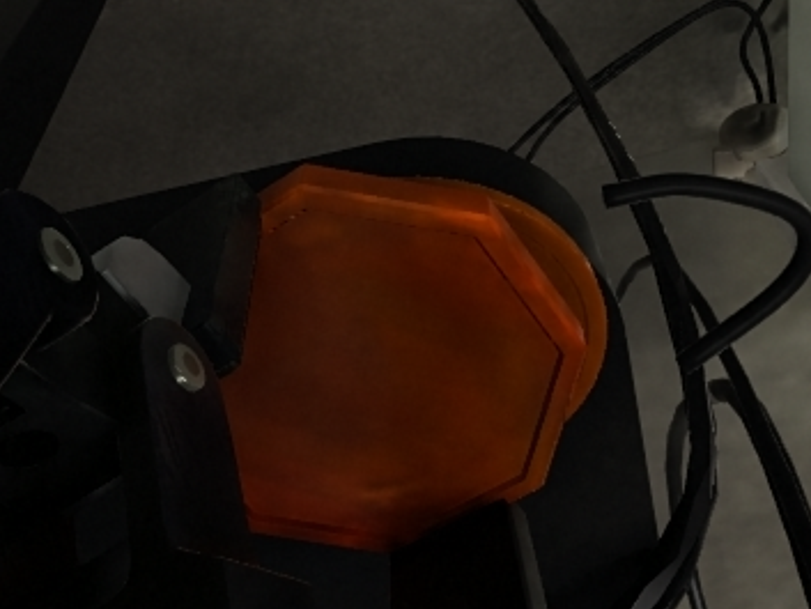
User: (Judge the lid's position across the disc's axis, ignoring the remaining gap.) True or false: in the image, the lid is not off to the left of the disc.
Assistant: False

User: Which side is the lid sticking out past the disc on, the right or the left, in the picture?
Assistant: left

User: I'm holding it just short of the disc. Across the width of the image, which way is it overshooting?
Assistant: To the left.

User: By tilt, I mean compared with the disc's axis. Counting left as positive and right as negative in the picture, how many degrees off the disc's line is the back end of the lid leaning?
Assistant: 3°

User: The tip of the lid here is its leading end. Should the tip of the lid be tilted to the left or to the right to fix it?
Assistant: The tip should be tilted to the left.

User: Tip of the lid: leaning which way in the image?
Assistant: Right

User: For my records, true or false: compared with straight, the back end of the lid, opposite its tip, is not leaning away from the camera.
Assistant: True

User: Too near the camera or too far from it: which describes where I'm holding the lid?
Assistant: Too near the camera.

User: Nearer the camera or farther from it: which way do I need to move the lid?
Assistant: Farther from it.

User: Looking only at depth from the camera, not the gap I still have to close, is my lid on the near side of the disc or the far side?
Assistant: It's on the near side.
